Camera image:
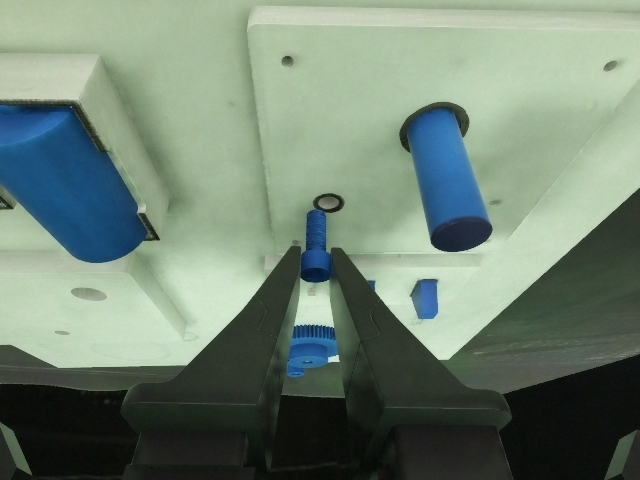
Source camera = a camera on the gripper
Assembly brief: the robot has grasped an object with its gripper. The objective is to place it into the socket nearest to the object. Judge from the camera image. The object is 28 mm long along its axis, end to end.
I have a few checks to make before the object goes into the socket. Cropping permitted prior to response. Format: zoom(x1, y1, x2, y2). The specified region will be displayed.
zoom(270, 170, 390, 290)
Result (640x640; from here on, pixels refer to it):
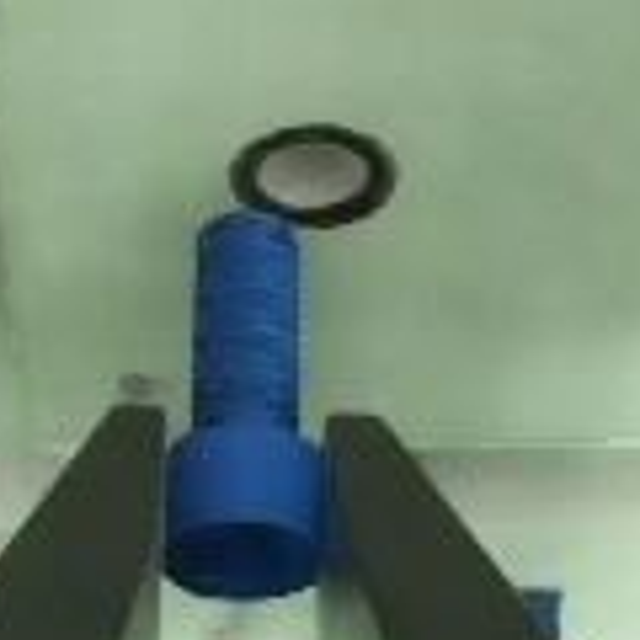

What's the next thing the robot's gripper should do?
Tilt the object's tail end 2° to the right, pivoting on its leading end. Move the object 5.2 mm to the right and 3.9 mm nearer to the camera. Then slide it straight in.

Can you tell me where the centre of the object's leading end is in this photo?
[247, 241]

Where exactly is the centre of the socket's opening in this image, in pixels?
[312, 179]

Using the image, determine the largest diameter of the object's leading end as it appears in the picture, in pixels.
103

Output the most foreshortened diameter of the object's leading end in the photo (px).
62

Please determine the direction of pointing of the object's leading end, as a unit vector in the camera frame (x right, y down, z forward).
[0.01, -0.84, 0.55]

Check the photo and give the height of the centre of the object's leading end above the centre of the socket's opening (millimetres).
2.7

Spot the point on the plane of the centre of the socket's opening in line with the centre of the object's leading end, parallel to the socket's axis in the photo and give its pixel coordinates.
[246, 213]

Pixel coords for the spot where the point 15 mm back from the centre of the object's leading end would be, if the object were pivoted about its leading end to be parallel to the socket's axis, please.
[252, 407]
